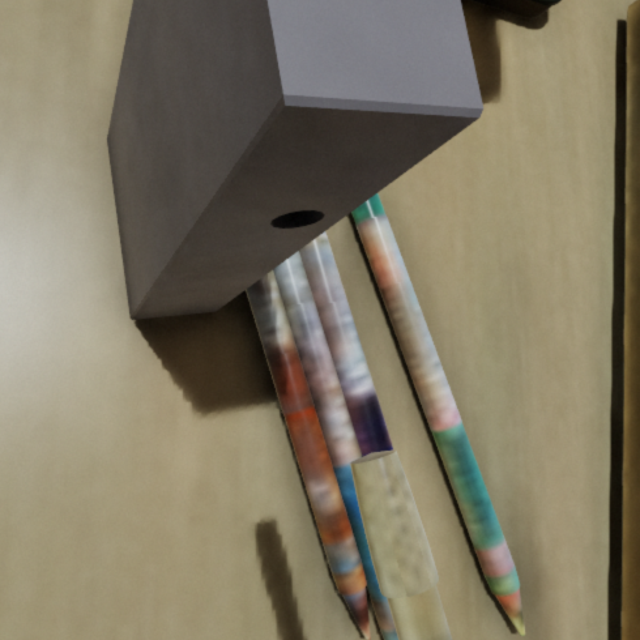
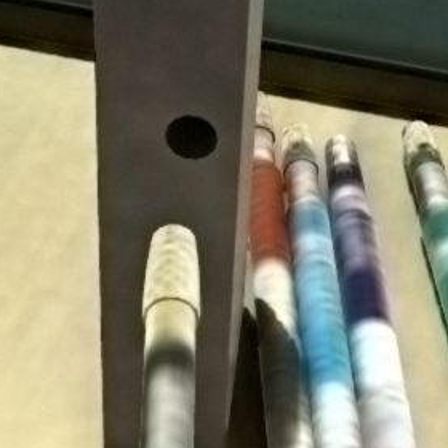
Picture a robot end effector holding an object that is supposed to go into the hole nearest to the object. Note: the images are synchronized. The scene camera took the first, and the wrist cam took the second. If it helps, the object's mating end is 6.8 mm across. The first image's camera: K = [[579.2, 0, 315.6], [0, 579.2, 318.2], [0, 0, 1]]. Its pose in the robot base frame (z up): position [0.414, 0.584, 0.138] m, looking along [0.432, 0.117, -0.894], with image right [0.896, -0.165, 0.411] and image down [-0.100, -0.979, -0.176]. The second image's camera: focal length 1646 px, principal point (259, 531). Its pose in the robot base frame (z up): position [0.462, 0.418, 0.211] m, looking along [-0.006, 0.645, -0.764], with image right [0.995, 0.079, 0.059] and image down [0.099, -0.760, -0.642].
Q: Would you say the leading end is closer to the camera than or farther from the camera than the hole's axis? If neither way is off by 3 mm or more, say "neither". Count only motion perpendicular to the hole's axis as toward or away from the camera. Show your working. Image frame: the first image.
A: The first image: leading end at (371, 452), hole at (297, 219)
The second image: leading end at (173, 240), hole at (191, 137)
Let g be the gap along the axis, d the offset away from the first image's camera, and s the offset to the right in the first image
s ≈ 4.2 mm
In the first image it looks 27.9 mm out along the axis: 0.96 g + 0.28 d - 0.01 s = 27.9
In the second image it looks 0.1 mm across the axis (right is positive): 0.56 d + 0.83 s = 0.1
Solving: g = 30.9 mm, d = -6.0 mm
Answer: Closer

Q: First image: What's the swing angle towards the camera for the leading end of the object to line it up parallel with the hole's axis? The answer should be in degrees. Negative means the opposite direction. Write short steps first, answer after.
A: If it were straight, the object would be seen about 97° from end-on
It's seen about 96° from end-on
Its tail end leans 97 - 96 = 1° closer to the camera, so its leading end points farther from the camera
Answer: +1

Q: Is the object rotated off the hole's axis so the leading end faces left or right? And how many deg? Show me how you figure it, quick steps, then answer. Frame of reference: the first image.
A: Leading end at (371, 452)
10 mm back along its center line: (396, 538)
If it were straight, that would be at (387, 540)
The difference has a component of 9.4 px right
At about 8.71 px/mm, that's 9.4 / 8.71 = 1.1 mm
Its tail end leans asin(1.1 / 10) = 6° that way, so its leading end points left
Answer: 6° left
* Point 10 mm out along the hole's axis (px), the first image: (309, 292)
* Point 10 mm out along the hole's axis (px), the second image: (183, 182)
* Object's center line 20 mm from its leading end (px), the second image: (170, 345)
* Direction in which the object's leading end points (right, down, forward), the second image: [-0.01, -0.73, 0.69]
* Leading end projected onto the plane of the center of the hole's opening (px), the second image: (199, 92)
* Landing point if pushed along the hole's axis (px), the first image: (327, 199)
